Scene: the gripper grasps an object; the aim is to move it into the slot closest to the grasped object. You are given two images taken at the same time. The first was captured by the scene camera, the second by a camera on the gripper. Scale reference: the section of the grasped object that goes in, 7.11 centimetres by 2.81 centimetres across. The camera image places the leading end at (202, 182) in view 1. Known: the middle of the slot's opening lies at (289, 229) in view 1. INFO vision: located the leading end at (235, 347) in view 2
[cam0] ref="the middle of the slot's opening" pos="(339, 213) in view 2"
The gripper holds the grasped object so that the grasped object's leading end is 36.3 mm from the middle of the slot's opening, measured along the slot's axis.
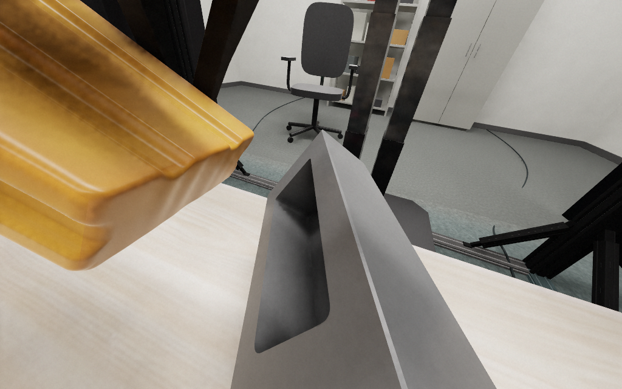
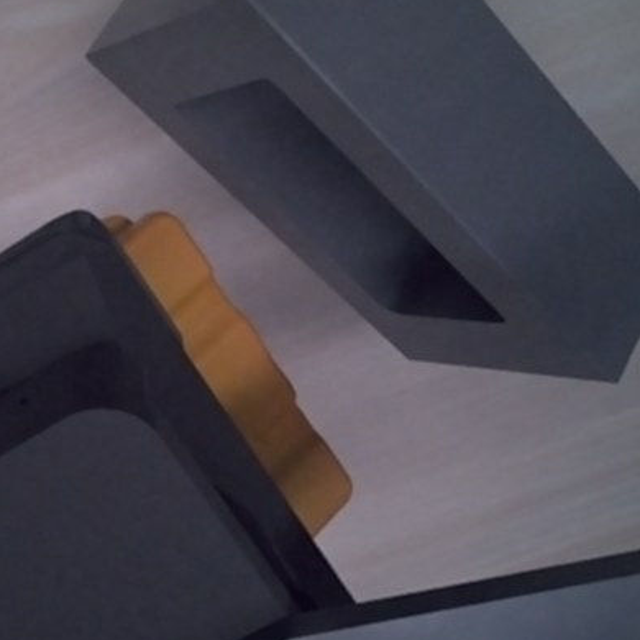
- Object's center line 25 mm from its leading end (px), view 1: (135, 137)
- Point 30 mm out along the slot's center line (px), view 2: (268, 332)
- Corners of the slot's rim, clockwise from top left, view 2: (168, 103), (268, 77), (510, 324), (392, 316)
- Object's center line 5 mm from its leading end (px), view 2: (218, 363)
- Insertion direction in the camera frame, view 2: [0.53, -0.81, 0.25]
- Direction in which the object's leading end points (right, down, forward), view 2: [0.73, -0.62, 0.29]
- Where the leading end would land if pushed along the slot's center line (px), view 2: (321, 202)
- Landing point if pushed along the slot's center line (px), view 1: (287, 225)

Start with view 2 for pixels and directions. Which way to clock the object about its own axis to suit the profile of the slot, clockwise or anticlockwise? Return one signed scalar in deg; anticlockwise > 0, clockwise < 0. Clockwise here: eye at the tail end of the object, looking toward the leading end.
-1

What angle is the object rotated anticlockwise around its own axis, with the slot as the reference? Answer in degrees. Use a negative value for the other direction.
1

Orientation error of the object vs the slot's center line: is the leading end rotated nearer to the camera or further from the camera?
Further

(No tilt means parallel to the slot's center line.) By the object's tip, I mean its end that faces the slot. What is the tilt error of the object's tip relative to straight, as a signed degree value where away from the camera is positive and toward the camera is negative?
+6°

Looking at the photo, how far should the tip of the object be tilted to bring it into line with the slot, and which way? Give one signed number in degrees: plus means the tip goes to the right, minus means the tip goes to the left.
-15°

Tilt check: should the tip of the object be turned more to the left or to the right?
left

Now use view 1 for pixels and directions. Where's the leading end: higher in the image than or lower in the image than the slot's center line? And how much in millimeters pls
1.0 mm higher

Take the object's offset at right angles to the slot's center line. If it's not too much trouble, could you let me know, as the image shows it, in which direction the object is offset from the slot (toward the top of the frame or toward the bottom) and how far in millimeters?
Toward the top of the frame, 1.0 mm
